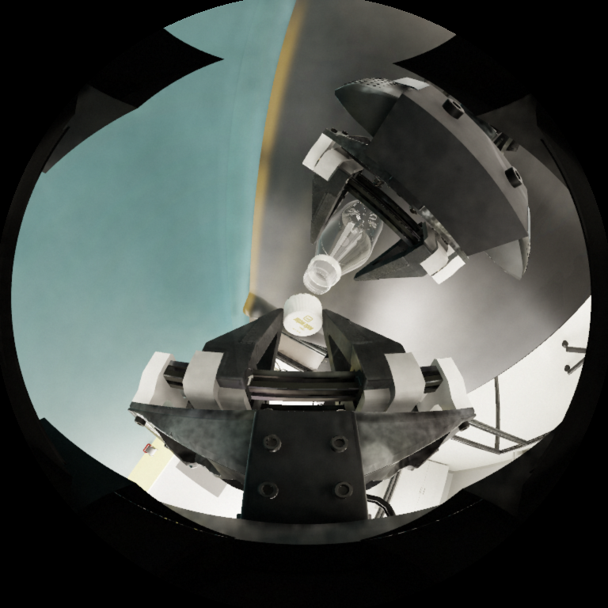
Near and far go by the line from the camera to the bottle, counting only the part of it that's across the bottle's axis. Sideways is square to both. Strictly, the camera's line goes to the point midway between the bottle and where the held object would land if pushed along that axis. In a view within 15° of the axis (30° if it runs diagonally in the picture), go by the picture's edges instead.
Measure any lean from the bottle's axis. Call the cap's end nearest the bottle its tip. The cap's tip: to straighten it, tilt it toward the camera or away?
Toward, by 12°.

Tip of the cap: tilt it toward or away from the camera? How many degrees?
Toward, 12°

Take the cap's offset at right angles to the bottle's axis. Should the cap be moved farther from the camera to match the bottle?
No

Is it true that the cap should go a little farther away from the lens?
No

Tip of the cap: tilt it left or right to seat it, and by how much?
Right by 23°

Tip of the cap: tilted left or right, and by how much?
Left by 23°

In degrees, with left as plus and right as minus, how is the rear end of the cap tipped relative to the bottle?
-23°
